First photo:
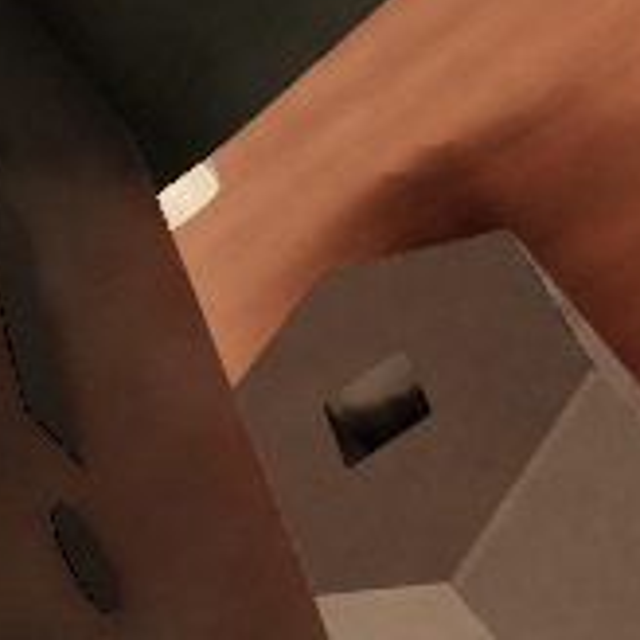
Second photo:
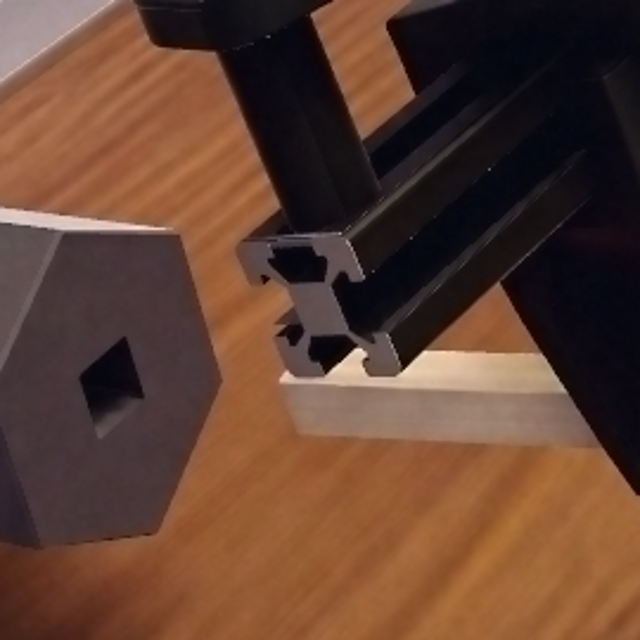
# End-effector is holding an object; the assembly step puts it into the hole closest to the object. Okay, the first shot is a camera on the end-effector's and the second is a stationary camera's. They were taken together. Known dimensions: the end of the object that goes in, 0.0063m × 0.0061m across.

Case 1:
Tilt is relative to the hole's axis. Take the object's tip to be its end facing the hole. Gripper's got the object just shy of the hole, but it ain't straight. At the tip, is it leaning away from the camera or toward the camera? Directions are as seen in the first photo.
Away

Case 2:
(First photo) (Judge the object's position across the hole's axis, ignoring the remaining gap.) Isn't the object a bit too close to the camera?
Yes

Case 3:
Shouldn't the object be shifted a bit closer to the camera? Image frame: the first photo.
No
